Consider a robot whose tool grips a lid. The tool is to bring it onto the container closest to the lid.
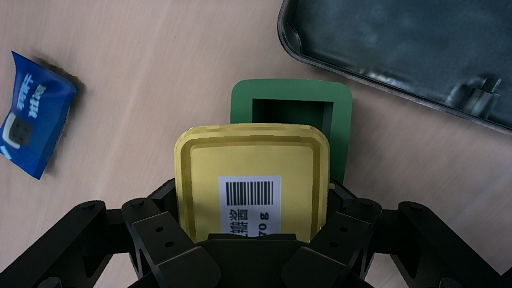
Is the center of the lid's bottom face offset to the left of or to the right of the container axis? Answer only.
Left
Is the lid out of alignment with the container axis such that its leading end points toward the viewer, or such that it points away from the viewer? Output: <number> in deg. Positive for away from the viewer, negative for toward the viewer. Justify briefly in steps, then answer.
Leading end at [256, 209]
10 mm back along its center line: [256, 220]
If it were straight, that would be at [252, 220]
The difference has a component of 0.9 px toward the viewer
At about 1.83 px/mm, that's 0.9 / 1.83 = 0.5 mm
Its back end leans asin(0.5 / 10) = 3° that way, so its leading end points away from the viewer
Answer: +3
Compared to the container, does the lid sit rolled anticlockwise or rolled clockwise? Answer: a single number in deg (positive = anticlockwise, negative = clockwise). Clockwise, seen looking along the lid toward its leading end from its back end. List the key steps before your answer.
Across its leading end, its midline runs from [179, 210] to [331, 207]
Matched to the container, that would run from [179, 209] to [331, 208]
So it's rolled about 1° anticlockwise
Answer: +1
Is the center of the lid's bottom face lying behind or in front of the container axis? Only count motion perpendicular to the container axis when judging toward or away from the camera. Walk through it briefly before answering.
Leading end at [256, 209], container at [286, 151]
Gap along the axis ≈ 31.3 mm
Pushed straight on, it lands at [264, 182]
Its miss has a component of 35.5 px away from the viewer
Scale that way ≈ 1.53 px/mm
Offset = 35.5 / 1.53 = 23.2 mm
Answer: Behind
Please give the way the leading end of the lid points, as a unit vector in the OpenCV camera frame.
[-0.02, -0.28, 0.96]
